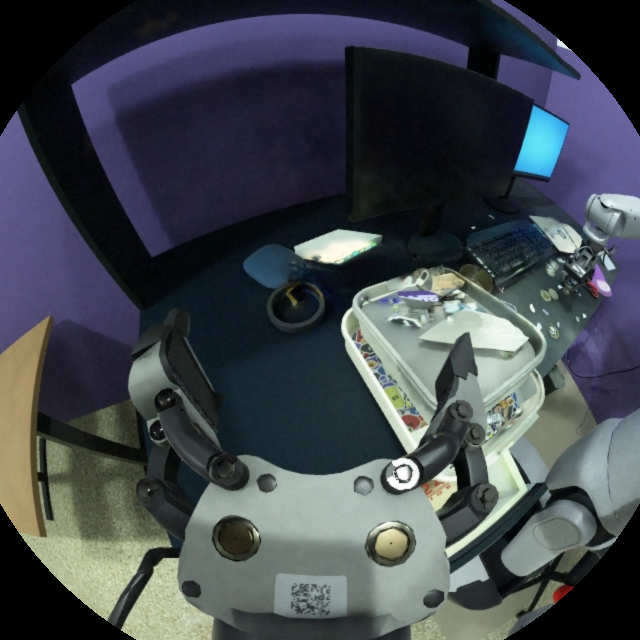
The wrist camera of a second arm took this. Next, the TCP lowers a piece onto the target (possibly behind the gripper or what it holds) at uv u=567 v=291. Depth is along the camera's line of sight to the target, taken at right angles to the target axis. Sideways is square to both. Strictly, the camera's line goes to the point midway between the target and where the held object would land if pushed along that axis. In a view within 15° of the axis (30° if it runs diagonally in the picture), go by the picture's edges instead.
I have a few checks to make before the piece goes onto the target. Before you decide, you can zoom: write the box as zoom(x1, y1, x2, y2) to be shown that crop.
zoom(540, 220, 640, 320)
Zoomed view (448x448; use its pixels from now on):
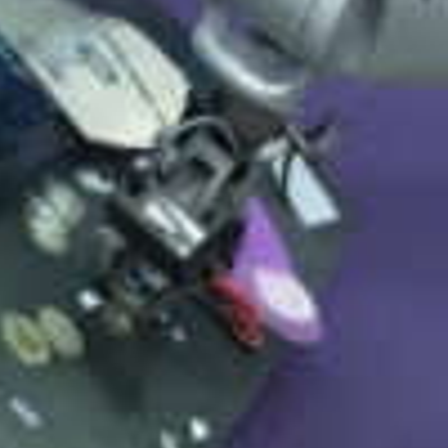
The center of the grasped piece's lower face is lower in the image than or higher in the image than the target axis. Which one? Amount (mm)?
Hard to tell from this view: somewhere between 8.0 mm higher and 6.0 mm lower. A closer look or another angle would help.
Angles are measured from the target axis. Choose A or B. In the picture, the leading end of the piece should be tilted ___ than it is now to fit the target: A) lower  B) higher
B
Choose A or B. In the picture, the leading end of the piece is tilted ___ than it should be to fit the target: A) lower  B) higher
A
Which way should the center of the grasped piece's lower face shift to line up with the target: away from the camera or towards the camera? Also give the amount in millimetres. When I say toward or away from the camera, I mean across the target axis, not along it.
Can't tell exactly from this view: probably between 28.0 mm towards and 2.0 mm away. I'd look again from closer, or from another side.
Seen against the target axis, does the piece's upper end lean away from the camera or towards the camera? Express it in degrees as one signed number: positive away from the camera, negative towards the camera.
-1
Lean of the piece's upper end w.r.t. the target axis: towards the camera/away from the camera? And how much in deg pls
1° towards
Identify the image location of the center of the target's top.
(123, 320)
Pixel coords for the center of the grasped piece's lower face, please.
(133, 301)
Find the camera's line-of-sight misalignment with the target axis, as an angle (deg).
63
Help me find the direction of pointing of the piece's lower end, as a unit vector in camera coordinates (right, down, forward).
[0.13, 0.65, 0.75]
